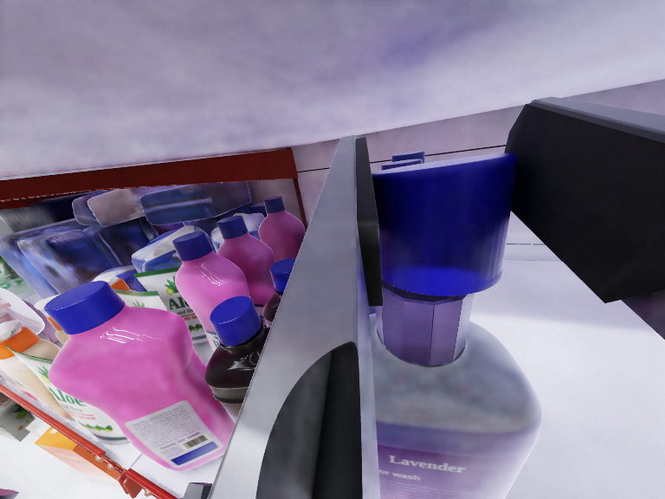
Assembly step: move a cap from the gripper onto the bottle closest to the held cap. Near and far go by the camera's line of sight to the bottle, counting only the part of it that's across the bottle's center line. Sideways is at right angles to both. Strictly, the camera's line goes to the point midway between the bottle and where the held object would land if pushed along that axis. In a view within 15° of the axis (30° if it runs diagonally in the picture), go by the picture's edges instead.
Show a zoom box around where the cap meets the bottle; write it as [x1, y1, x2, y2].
[330, 110, 570, 350]
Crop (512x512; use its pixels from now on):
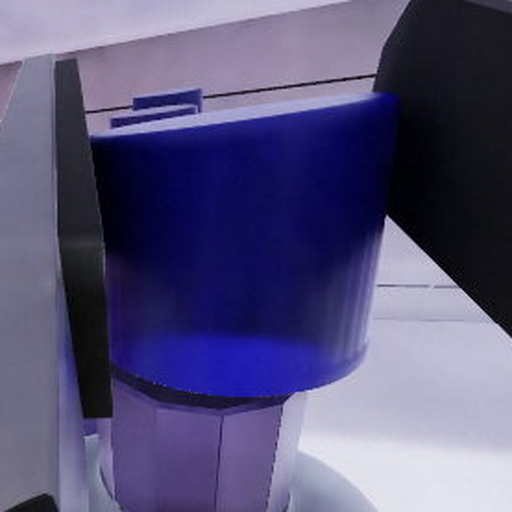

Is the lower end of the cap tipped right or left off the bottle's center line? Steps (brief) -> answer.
Lower end at [216, 328]
30 mm back along its center line: [219, 138]
If it were straight, that would be at [228, 139]
The difference has a component of 8.8 px left
At about 8.06 px/mm, that's 8.8 / 8.06 = 1.1 mm
Its top leans asin(1.1 / 30) = 2° that way, so its lower end points right
Answer: right

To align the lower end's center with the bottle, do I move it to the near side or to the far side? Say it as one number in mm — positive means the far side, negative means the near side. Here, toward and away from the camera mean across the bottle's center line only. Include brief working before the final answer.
Lower end at [216, 328], bottle at [191, 348]
Gap along the axis ≈ 3.2 mm
Pushed straight on, it lands at [214, 345]
Its miss has a component of 5.8 px to the far side
Scale that way ≈ 3.23 px/mm
Offset = 5.8 / 3.23 = 1.8 mm
Answer: -1.8

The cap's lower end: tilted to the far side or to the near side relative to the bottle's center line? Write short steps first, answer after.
If it were straight, the cap would be seen about 59° from end-on
It's seen about 64° from end-on
Its top leans 64 - 59 = 5° to the far side, so its lower end points to the near side
Answer: near side

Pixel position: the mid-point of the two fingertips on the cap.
[218, 116]

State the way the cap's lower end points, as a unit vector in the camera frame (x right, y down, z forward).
[0.15, 0.92, 0.35]

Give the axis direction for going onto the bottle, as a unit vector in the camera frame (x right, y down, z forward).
[0.15, 0.89, 0.43]

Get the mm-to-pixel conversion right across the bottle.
6.5

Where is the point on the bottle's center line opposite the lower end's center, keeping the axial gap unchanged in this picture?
[192, 332]
